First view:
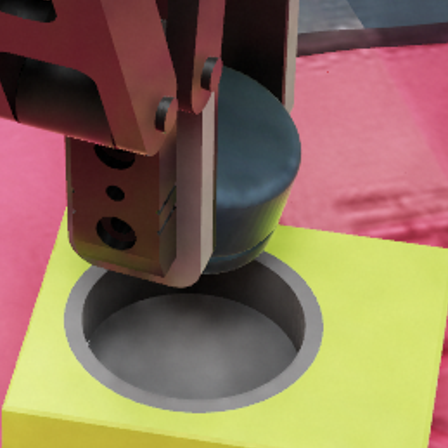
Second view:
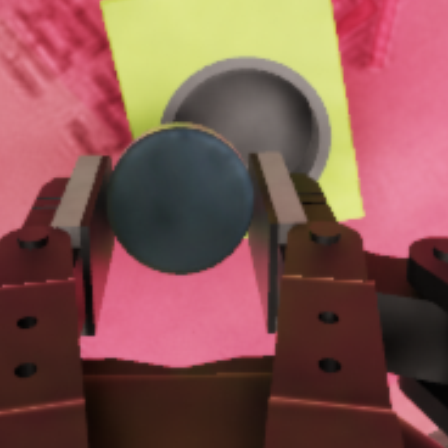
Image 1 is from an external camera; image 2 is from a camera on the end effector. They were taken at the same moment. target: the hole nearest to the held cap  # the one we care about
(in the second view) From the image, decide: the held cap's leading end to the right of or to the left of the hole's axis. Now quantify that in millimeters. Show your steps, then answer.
Leading end at (180, 191), hole at (244, 141)
Gap along the axis ≈ 10.3 mm
Pushed straight in, it lands at (181, 174)
Its miss has a component of 65.3 px to the left
Scale that way ≈ 4.15 px/mm
Offset = 65.3 / 4.15 = 15.7 mm
So: left, 15.7 mm
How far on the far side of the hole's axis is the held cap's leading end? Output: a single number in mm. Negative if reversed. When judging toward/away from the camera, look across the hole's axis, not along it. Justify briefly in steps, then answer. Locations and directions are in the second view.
The second view: leading end at (180, 191), hole at (244, 141)
The first view: leading end at (180, 199), hole at (193, 320)
Let g be the gap along the axis, d the offset away from the second view's camera, and s the offset to the right in the second view
s ≈ -15.7 mm
In the second view it looks 8.4 mm out along the axis: 0.33 g + 0.93 d + 0.13 s = 8.4
In the first view it looks 19.2 mm out along the axis: 0.73 g + 0.18 d - 0.66 s = 19.2
Solving: g = 10.2 mm, d = 7.6 mm
So: +7.6
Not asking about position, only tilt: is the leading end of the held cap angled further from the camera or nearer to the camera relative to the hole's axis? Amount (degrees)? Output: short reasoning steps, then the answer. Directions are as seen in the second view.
Leading end at (180, 191)
10 mm back along its center line: (180, 197)
If it were straight, that would be at (179, 209)
The difference has a component of 11.4 px nearer to the camera
At about 4.29 px/mm, that's 11.4 / 4.29 = 2.7 mm
Its tail end leans asin(2.7 / 10) = 16° that way, so its leading end points further from the camera
So: further, 16°
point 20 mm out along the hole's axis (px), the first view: (198, 225)
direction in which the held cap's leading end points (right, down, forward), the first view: [-0.27, 0.65, 0.71]
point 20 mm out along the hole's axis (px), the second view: (250, 171)
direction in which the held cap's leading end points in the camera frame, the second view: [0.00, -0.01, 1.00]
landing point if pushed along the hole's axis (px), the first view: (178, 247)
